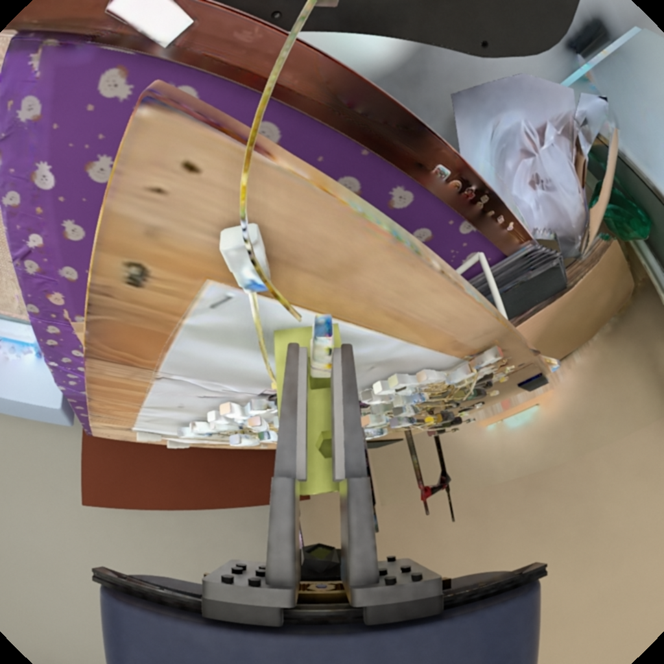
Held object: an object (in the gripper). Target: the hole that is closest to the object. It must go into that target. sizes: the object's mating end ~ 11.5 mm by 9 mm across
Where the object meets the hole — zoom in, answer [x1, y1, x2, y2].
[260, 300, 370, 410]
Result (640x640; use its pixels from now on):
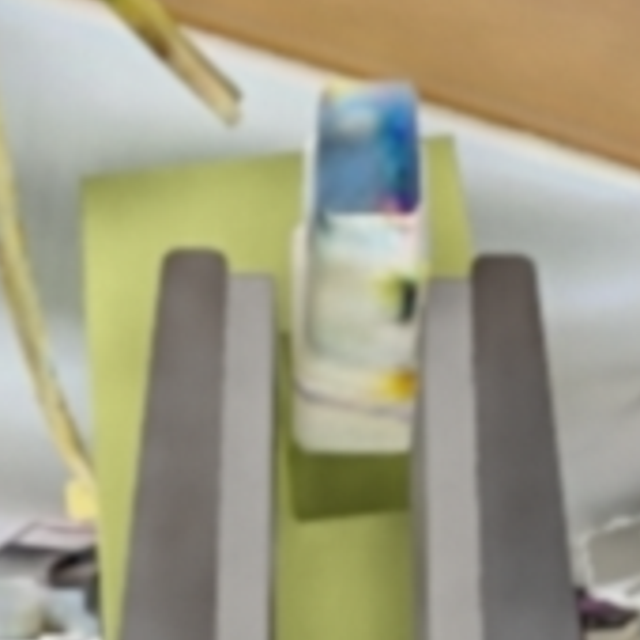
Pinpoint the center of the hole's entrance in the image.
(358, 417)
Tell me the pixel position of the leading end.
(353, 383)
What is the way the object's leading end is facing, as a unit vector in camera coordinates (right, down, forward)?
[-0.06, 0.55, 0.83]
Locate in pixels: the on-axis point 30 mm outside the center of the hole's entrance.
(340, 239)
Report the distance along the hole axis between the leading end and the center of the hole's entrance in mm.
6.8 mm
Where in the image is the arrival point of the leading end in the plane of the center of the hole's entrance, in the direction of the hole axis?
(356, 417)
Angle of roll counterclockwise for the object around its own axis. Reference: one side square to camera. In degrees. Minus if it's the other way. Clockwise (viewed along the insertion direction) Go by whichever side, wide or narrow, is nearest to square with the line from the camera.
4.7
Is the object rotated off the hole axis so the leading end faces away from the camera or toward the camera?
Toward
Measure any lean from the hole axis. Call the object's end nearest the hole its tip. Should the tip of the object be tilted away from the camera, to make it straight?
Yes
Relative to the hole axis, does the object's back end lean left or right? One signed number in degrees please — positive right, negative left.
4.4
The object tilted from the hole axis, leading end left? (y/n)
Yes
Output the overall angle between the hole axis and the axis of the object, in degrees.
6.1°
